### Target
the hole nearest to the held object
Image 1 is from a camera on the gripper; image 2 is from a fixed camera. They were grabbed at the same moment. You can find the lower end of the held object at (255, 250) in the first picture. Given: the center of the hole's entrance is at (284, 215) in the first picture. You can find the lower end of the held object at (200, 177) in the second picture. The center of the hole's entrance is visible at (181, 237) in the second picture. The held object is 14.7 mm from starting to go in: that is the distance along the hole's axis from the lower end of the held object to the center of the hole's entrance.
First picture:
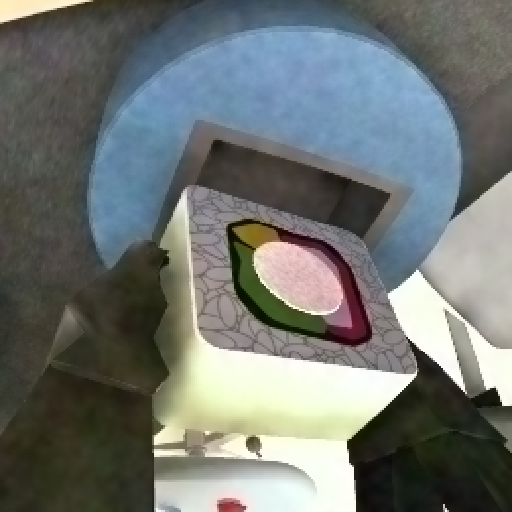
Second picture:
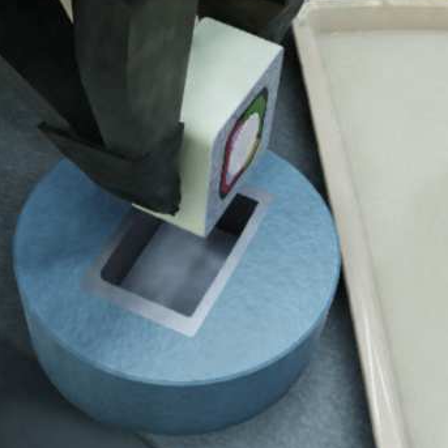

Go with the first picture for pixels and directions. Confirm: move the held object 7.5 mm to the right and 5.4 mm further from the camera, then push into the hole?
Not yet. Twist the held object 2° anticlockwise, as seen from its back end. Then make that move, and push it straight in.
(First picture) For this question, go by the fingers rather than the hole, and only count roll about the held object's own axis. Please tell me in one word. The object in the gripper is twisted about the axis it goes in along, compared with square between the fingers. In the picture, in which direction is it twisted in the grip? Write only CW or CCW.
CCW
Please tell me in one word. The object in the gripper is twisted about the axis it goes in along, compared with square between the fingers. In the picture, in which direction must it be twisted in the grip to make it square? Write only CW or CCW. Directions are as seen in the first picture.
CW
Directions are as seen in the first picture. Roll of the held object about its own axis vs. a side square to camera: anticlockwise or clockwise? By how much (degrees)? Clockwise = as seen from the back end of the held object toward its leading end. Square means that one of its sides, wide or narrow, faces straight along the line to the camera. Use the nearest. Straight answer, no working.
34° clockwise
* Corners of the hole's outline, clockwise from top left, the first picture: (214, 137), (393, 191), (338, 276), (172, 240)
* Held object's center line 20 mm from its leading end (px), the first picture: (271, 328)
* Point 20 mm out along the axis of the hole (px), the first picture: (302, 279)
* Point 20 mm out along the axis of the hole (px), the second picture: (184, 187)
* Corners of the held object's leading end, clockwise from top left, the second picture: (196, 120), (266, 150), (204, 242), (128, 207)
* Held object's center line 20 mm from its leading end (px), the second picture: (205, 120)
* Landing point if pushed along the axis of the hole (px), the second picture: (197, 213)
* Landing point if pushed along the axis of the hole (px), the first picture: (246, 205)
